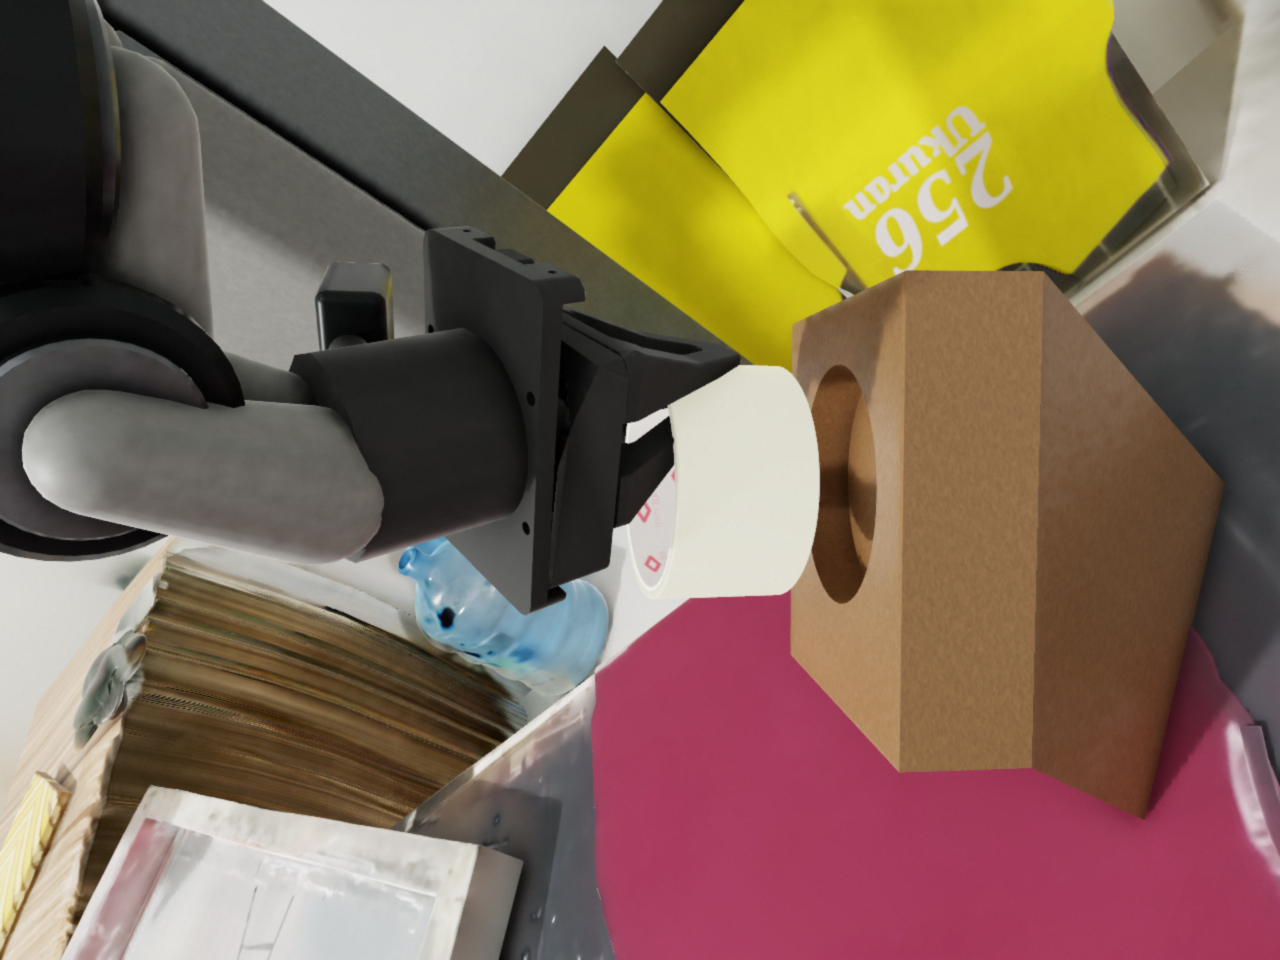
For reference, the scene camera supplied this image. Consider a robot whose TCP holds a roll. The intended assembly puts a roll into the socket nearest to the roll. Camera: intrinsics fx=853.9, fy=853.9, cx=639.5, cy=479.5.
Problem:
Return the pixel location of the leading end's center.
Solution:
[772, 480]
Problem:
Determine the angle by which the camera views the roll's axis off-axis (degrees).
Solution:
68.5 degrees
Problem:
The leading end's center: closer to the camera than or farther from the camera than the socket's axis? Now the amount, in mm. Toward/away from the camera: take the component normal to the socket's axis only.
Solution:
Closer, 1.3 mm
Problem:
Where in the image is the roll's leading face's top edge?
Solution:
[771, 367]
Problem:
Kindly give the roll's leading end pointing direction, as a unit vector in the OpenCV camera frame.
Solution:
[0.98, 0.00, 0.22]
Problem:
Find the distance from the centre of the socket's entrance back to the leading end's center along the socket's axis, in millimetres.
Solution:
24.6 mm
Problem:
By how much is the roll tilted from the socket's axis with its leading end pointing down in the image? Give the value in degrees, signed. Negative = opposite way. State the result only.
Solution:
0.3
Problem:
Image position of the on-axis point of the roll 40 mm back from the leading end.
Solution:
[668, 480]
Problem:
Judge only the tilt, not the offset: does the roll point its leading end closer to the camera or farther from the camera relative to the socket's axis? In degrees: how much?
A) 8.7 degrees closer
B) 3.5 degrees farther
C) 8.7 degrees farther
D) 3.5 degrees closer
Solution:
C
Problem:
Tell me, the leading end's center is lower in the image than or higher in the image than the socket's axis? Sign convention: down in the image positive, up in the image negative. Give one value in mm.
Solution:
-1.6
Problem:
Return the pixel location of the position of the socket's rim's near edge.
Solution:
[876, 484]
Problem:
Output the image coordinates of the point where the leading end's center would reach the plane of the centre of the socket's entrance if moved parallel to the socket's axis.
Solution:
[836, 479]
